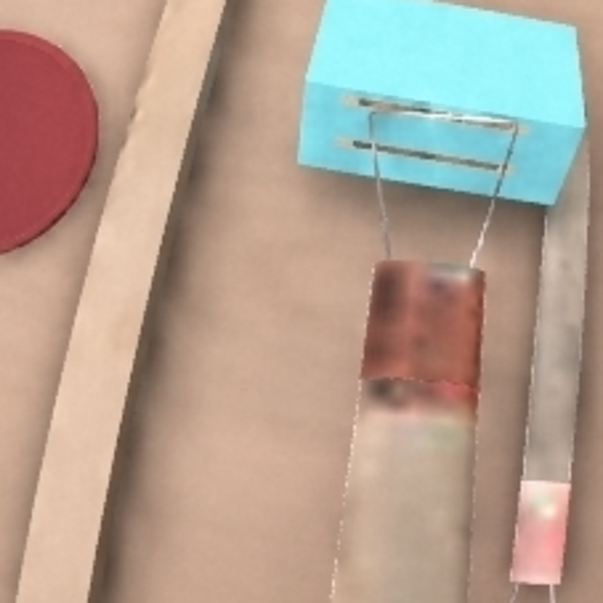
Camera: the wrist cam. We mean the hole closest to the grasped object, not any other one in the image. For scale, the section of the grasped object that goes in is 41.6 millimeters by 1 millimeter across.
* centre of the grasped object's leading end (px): (444, 114)
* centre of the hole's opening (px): (435, 114)
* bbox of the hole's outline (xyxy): [358, 100, 511, 129]
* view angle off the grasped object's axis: 52°
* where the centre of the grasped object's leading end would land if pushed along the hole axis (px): (444, 114)
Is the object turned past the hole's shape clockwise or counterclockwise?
counterclockwise
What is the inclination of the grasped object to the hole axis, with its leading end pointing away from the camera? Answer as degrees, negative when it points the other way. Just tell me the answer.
-9
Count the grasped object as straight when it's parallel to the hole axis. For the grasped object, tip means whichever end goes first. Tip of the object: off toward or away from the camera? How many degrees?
Toward, 9°
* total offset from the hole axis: 2 mm
